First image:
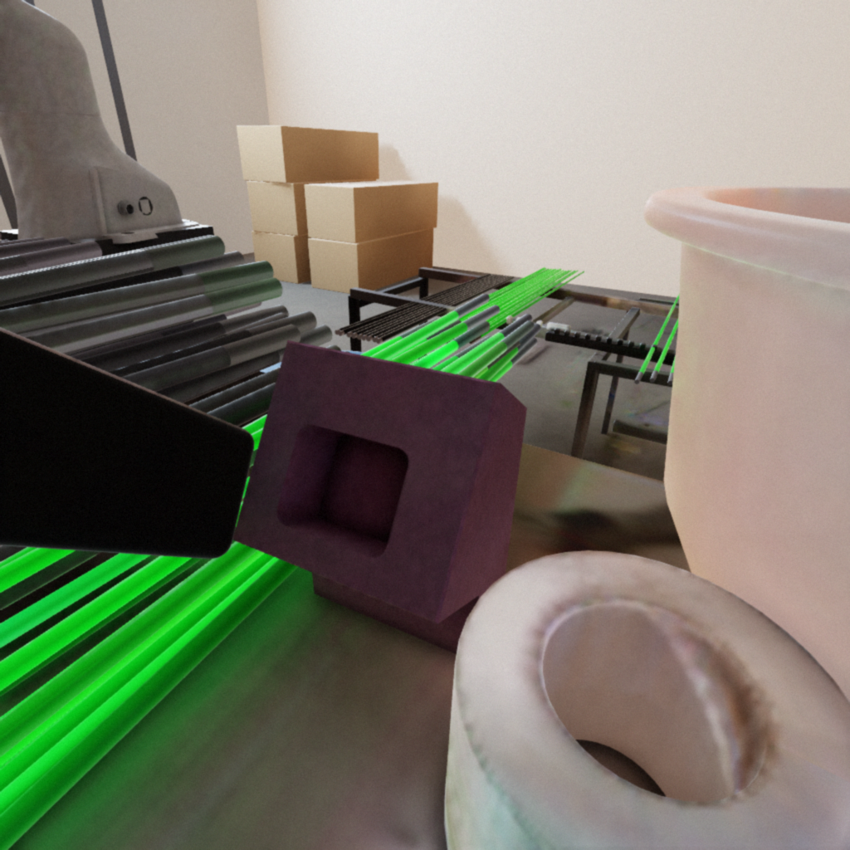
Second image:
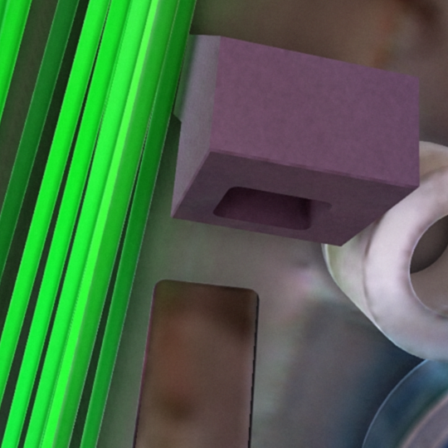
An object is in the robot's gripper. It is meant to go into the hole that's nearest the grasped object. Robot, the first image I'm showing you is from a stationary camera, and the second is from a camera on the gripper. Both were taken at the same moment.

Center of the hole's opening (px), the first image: (339, 487)
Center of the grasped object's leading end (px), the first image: (190, 488)
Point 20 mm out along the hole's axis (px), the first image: (282, 486)
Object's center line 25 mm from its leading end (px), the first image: (50, 456)
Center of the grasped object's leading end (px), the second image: (205, 297)
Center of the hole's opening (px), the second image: (270, 209)
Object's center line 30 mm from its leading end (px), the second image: (194, 410)
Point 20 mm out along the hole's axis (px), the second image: (265, 280)
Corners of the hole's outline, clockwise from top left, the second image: (231, 185), (336, 203), (305, 231), (210, 215)
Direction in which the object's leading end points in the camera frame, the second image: [0.10, -0.86, 0.50]
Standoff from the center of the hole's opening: 25.8 mm
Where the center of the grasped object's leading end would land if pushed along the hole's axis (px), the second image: (214, 206)
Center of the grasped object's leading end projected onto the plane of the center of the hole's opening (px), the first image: (279, 490)
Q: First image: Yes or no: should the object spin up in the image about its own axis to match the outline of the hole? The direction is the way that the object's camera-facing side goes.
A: No
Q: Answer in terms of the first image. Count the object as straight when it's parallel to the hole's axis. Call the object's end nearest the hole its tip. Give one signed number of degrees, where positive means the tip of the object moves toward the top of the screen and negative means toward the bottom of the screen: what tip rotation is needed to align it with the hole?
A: 9
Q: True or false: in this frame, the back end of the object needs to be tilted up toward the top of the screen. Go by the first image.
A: False
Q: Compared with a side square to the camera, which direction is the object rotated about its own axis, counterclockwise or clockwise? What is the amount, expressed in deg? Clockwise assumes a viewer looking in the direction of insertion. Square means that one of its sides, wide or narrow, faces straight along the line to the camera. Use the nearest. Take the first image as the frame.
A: Counterclockwise, 4 degrees
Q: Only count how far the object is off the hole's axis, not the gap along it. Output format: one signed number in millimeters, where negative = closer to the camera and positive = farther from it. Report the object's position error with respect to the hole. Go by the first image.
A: 15.5
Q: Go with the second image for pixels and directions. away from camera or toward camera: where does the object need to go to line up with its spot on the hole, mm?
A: toward camera, 0.9 mm
